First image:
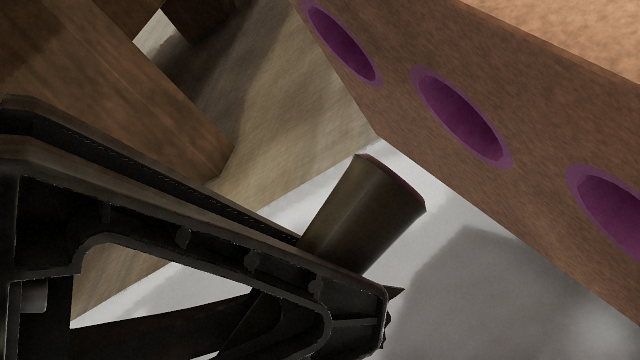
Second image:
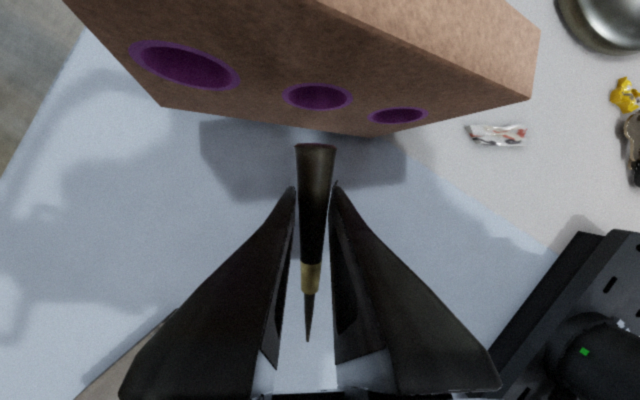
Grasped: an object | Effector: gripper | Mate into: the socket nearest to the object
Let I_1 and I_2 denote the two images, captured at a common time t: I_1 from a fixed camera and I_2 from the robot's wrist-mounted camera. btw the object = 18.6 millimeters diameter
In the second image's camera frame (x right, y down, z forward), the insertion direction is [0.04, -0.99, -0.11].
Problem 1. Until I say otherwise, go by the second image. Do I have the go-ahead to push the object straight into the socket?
No. Tilt the object's tail end 8 deg toward the camera, pivoting on its leading end. Then guide it straight in.
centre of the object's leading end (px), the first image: (396, 174)
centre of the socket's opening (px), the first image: (459, 118)
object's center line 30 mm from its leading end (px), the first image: (303, 290)
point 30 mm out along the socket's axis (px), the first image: (354, 218)
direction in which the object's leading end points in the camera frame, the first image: [0.63, -0.77, 0.04]
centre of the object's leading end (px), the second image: (316, 142)
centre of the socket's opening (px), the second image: (317, 99)
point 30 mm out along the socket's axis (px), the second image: (314, 172)
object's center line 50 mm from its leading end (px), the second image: (311, 250)
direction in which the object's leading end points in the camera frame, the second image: [0.05, -0.97, -0.25]
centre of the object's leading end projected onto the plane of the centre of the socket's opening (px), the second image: (317, 98)
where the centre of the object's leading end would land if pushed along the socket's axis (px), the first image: (458, 116)
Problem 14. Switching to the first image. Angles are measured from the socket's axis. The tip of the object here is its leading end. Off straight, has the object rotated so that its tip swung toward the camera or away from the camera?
Toward the camera
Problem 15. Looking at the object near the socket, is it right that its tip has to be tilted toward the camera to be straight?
No
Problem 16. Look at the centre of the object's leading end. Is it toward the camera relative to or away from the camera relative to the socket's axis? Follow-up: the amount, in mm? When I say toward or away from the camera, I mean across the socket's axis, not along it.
toward, 0.3 mm
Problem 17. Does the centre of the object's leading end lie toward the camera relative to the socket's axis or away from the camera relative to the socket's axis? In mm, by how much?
toward, 0.3 mm
